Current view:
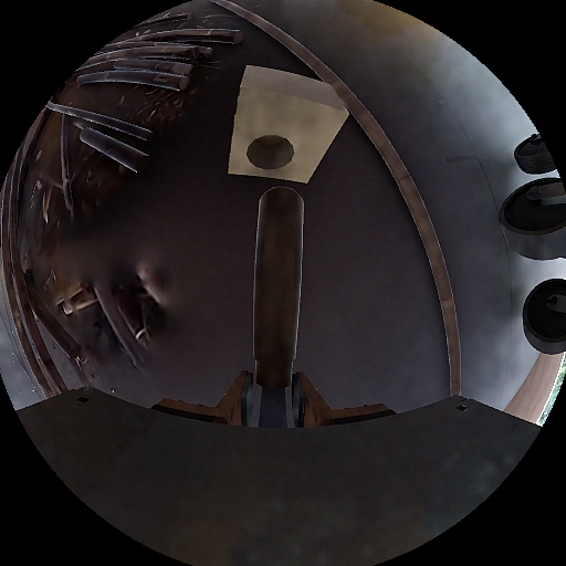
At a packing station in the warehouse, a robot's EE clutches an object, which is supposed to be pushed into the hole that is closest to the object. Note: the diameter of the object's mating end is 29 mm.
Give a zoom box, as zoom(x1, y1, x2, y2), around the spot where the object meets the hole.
zoom(140, 60, 410, 330)
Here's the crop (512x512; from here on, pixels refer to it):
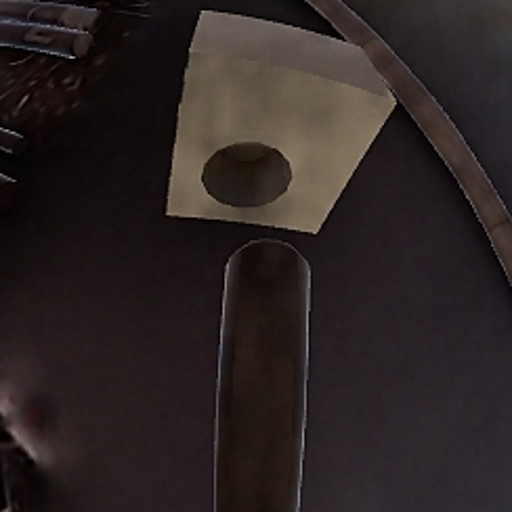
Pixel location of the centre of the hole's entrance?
(246, 177)
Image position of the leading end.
(268, 254)
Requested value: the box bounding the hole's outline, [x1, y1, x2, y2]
[201, 142, 292, 207]
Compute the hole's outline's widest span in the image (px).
91 px
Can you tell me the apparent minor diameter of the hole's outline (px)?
65 px
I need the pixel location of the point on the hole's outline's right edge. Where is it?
(292, 175)
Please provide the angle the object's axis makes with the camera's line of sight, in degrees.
58°
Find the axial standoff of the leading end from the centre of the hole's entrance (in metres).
0.025 m
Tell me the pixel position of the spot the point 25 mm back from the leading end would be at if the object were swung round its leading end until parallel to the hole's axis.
(273, 313)
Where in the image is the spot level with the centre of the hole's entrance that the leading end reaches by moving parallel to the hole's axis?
(265, 206)
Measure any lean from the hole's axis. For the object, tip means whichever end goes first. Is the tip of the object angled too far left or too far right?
Too far right
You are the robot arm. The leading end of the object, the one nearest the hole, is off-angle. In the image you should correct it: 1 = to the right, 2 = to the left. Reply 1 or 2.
2
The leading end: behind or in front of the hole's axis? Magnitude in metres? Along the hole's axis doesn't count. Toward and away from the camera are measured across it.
Behind, 0.016 m
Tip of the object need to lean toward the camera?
No
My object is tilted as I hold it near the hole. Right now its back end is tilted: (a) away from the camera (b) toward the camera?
a
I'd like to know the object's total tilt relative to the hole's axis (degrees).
10°
